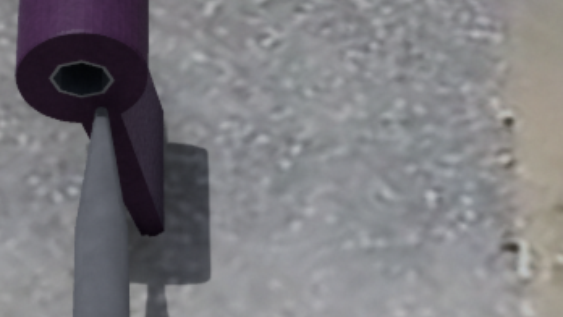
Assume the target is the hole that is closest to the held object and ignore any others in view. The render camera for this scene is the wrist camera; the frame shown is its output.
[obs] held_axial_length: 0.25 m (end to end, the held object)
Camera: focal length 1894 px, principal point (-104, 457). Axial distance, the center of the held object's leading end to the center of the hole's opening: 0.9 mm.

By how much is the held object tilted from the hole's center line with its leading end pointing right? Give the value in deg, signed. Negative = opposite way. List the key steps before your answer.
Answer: Leading end at (101, 111)
30 mm back along its center line: (100, 253)
If it were straight, that would be at (98, 262)
The difference has a component of 1.8 px right
At about 6.68 px/mm, that's 1.8 / 6.68 = 0.3 mm
Its tail end leans asin(0.3 / 30) = 1° that way, so its leading end points left
Final answer: -1

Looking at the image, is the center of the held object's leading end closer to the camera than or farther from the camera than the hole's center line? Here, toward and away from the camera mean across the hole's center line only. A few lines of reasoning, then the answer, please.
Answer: Leading end at (101, 111), hole at (81, 79)
Gap along the axis ≈ 0.9 mm
Pushed straight in, it lands at (101, 107)
Its miss has a component of 27.9 px farther from the camera
Scale that way ≈ 4.32 px/mm
Offset = 27.9 / 4.32 = 6.5 mm
Final answer: farther

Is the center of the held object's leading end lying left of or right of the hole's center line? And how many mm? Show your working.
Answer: Leading end at (101, 111), hole at (81, 79)
Gap along the axis ≈ 0.9 mm
Pushed straight in, it lands at (101, 107)
Its miss has a component of 20.5 px right
Scale that way ≈ 6.36 px/mm
Offset = 20.5 / 6.36 = 3.2 mm
Final answer: 3.2 mm right

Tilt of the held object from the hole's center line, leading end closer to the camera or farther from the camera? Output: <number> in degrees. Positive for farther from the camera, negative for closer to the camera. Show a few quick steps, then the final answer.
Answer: Leading end at (101, 111)
30 mm back along its center line: (100, 253)
If it were straight, that would be at (98, 262)
The difference has a component of 8.7 px closer to the camera
At about 4.05 px/mm, that's 8.7 / 4.05 = 2.1 mm
Its tail end leans asin(2.1 / 30) = 4° that way, so its leading end points farther from the camera
Final answer: +4
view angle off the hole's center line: 47°
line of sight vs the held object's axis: 44°
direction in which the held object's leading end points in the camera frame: [0.06, -0.82, 0.58]
